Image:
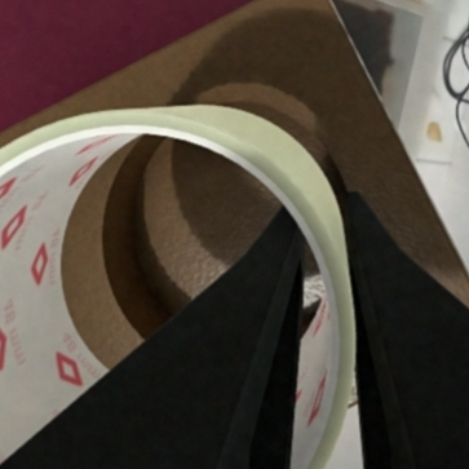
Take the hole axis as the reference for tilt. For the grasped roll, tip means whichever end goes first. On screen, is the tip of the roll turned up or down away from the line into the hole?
up
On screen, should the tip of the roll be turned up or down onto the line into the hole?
down
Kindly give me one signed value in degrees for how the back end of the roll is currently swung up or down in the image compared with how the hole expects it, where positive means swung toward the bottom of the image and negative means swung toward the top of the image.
+2°
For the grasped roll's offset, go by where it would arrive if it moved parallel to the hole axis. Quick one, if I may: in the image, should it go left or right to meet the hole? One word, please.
left
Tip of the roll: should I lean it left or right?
Right.
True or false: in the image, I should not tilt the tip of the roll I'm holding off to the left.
True
